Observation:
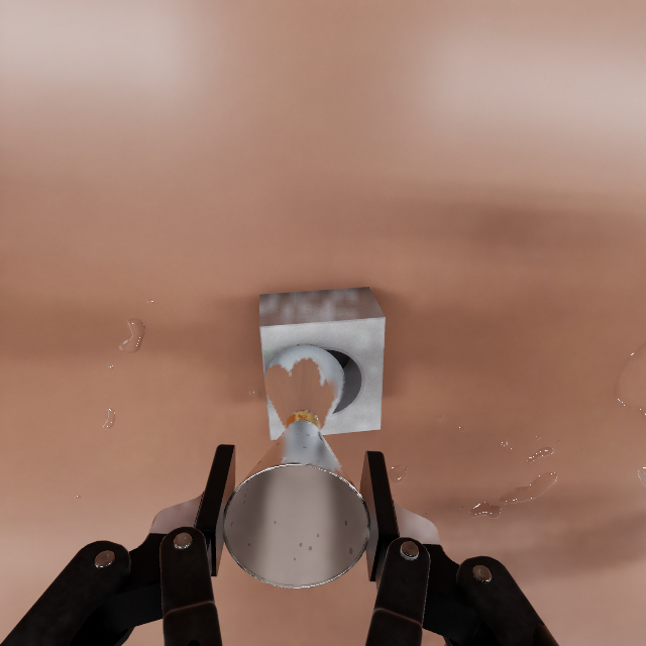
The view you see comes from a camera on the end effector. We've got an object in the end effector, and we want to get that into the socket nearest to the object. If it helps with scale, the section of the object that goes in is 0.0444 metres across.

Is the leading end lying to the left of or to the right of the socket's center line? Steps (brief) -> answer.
Leading end at [305, 383], socket at [322, 383]
Gap along the axis ≈ 6.2 mm
Pushed straight in, it lands at [304, 377]
Its miss has a component of 16.9 px left
Scale that way ≈ 1.76 px/mm
Offset = 16.9 / 1.76 = 9.6 mm
Answer: left
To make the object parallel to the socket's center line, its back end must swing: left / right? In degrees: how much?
right, 4 degrees
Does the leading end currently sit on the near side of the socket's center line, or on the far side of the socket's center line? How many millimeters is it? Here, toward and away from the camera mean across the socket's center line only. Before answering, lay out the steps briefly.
Leading end at [305, 383], socket at [322, 383]
Gap along the axis ≈ 6.2 mm
Pushed straight in, it lands at [304, 377]
Its miss has a component of 10.2 px to the near side
Scale that way ≈ 1.46 px/mm
Offset = 10.2 / 1.46 = 7.0 mm
Answer: near side, 7.0 mm
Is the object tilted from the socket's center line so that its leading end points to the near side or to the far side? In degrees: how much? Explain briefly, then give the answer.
If it were straight, the object would be seen about 35° from end-on
It's seen about 23° from end-on
Its back end leans 35 - 23 = 12° to the near side, so its leading end points to the far side
Answer: far side, 12 degrees
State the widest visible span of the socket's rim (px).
79 px
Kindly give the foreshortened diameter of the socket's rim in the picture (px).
65 px
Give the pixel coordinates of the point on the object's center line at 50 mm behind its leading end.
[302, 427]
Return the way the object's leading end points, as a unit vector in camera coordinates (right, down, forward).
[-0.01, -0.28, 0.96]
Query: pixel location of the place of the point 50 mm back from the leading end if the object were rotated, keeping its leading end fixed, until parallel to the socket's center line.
[314, 445]
